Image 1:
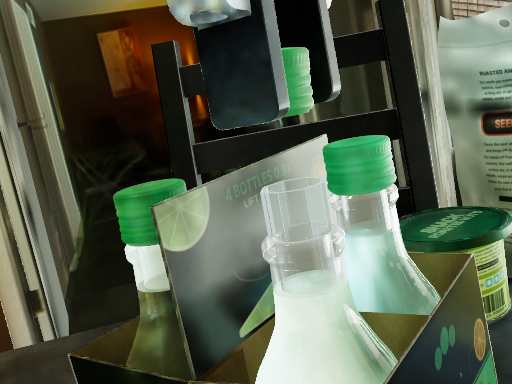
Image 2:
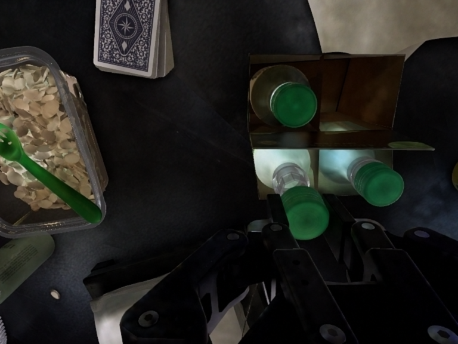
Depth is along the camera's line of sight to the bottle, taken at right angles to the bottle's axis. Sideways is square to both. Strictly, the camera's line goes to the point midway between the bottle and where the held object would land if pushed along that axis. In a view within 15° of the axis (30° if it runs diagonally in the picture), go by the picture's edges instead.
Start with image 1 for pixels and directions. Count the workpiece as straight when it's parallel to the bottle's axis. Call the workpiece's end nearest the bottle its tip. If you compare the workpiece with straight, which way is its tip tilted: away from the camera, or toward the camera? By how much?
Away from the camera, 2 degrees

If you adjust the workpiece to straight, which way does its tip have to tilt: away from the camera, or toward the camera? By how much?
Toward the camera, 2 degrees

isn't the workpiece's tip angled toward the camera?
no

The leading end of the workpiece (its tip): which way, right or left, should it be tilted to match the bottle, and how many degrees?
Right, 4°

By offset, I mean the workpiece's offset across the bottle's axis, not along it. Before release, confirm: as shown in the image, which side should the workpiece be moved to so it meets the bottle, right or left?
Right
